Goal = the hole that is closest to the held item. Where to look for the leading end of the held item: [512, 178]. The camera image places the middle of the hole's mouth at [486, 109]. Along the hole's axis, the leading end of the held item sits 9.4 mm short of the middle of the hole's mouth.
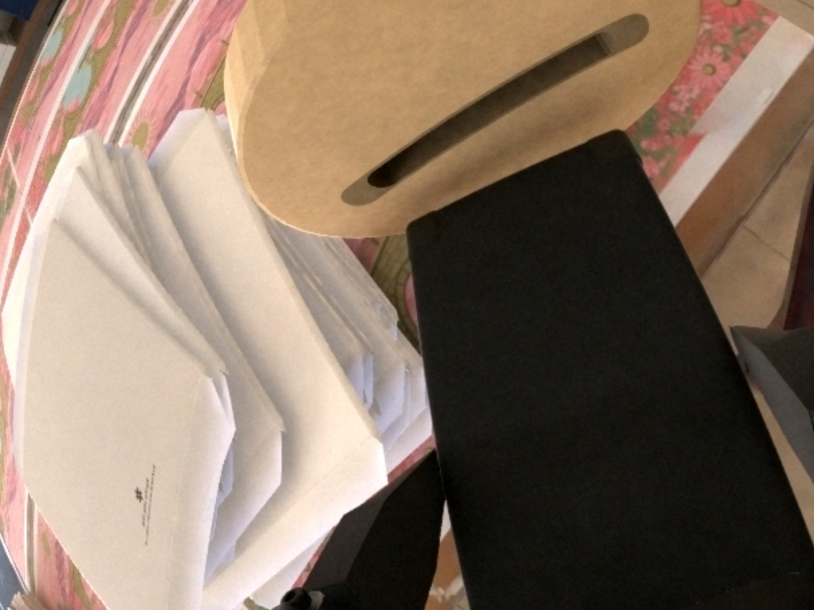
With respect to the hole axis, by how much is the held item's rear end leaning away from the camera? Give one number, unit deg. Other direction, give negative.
-24
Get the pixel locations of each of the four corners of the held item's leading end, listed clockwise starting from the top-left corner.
[404, 221], [618, 123], [624, 140], [416, 235]
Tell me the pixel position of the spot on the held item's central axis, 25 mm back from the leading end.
[527, 230]
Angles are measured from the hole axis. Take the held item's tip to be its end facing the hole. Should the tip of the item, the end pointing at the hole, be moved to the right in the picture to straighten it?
No
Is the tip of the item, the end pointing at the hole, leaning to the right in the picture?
Yes
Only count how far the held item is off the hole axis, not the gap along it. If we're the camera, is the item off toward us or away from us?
away from us
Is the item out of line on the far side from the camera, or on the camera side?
On the far side from the camera, 31.1 mm.
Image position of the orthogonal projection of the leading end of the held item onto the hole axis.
[498, 134]
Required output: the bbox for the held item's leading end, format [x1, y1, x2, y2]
[404, 123, 624, 235]
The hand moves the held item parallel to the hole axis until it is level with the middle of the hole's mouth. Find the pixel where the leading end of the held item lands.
[501, 156]
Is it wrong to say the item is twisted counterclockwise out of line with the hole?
Yes
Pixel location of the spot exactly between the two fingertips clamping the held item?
[579, 393]
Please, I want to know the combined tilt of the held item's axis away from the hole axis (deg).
25 degrees
